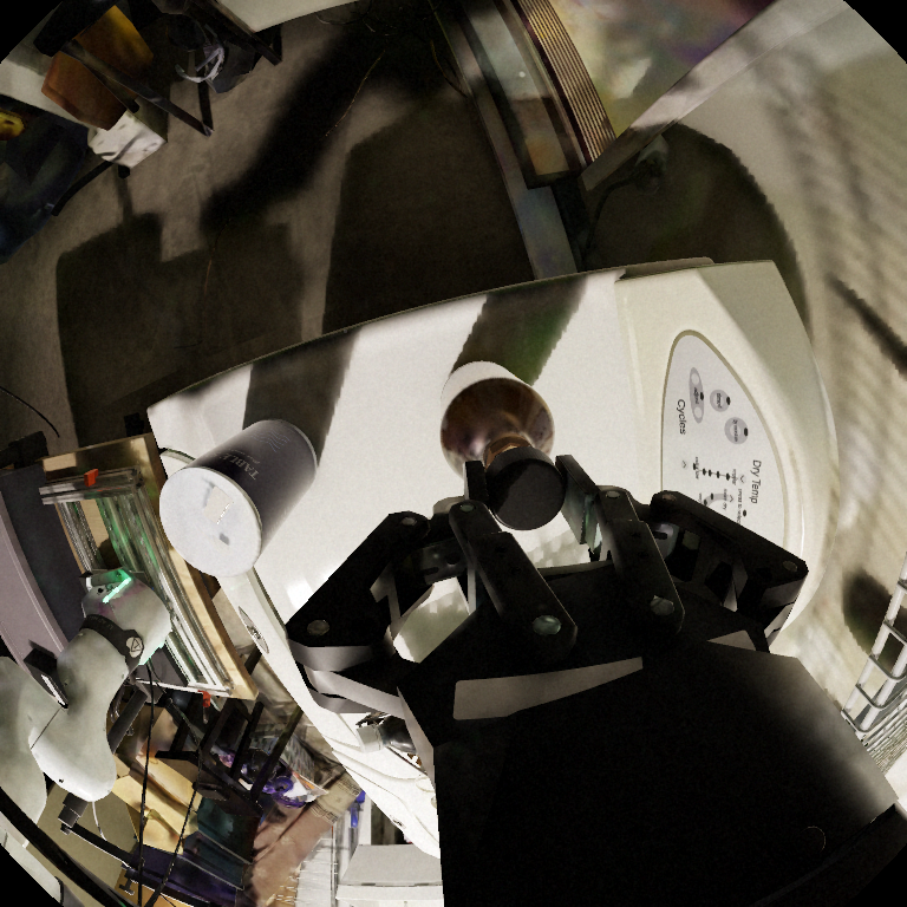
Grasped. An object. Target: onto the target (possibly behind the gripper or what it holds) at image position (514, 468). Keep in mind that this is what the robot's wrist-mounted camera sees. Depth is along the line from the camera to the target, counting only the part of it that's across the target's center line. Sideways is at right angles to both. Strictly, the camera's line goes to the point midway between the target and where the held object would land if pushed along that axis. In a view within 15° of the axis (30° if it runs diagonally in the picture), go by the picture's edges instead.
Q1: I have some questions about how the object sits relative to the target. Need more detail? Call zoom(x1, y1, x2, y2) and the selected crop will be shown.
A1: zoom(440, 420, 570, 550)
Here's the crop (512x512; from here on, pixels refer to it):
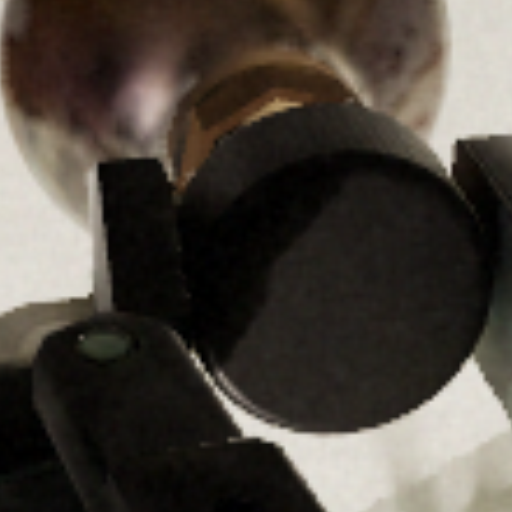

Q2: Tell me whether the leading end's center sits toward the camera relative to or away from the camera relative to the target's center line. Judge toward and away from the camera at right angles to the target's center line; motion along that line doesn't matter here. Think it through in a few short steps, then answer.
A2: Leading end at (317, 242), target at (291, 189)
Gap along the axis ≈ 22.5 mm
Pushed straight on, it lands at (283, 171)
Its miss has a component of 19.8 px toward the camera
Scale that way ≈ 7.91 px/mm
Offset = 19.8 / 7.91 = 2.5 mm
=> toward

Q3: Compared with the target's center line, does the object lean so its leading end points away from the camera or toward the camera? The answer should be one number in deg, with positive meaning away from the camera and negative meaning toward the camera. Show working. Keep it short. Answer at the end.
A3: If it were straight, the object would be seen about 24° from end-on
It's seen about 26° from end-on
Its rear end leans 26 - 24 = 2° away from the camera, so its leading end points toward the camera
=> -2
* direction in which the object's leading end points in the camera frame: [-0.03, -0.33, 0.94]
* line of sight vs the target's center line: 22°
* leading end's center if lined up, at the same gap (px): (326, 262)
